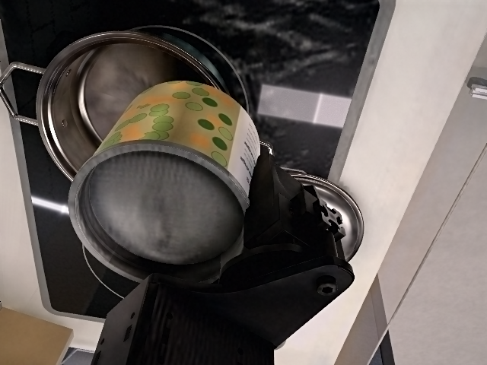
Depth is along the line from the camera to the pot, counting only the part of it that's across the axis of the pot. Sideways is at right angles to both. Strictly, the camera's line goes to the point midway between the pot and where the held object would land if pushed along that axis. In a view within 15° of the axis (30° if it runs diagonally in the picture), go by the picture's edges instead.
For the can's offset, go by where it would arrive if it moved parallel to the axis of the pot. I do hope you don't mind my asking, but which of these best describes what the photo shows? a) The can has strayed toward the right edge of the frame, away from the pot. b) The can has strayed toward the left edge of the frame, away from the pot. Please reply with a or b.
a

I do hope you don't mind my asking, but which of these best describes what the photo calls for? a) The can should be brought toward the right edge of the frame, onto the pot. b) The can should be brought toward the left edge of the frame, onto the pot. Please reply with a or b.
b

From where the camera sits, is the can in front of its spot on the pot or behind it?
in front

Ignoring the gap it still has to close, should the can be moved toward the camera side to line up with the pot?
No
